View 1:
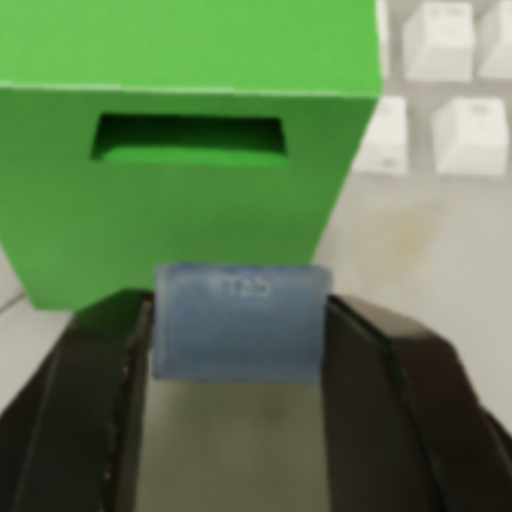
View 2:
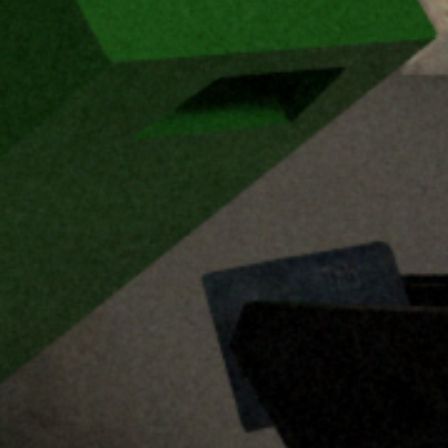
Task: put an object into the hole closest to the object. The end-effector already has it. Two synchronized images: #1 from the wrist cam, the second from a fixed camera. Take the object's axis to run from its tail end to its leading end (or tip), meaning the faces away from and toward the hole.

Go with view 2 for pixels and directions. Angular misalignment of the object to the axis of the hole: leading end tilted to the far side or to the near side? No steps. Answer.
Near side
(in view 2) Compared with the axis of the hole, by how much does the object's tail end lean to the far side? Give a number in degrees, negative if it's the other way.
10
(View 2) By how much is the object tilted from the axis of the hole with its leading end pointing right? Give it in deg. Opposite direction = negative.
15
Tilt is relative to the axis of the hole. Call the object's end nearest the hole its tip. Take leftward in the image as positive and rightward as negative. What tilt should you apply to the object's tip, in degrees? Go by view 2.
15°
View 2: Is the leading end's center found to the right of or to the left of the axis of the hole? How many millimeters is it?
3 mm left
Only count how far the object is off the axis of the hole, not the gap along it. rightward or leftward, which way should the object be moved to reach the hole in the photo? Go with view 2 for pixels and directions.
rightward
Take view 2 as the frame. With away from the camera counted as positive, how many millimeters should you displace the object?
-12 mm
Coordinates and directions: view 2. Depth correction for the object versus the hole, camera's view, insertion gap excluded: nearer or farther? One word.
nearer
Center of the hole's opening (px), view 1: (189, 140)
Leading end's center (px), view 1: (245, 262)
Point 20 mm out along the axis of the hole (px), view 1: (185, 265)
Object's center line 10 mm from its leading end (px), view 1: (244, 328)
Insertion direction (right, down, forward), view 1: [0.04, -0.94, 0.34]
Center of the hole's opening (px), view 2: (248, 101)
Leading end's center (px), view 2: (303, 252)
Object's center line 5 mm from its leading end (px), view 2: (314, 295)
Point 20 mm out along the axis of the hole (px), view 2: (335, 254)
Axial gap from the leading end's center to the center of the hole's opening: 15 mm
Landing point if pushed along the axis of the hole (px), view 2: (240, 141)
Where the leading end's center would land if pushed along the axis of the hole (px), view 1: (245, 175)
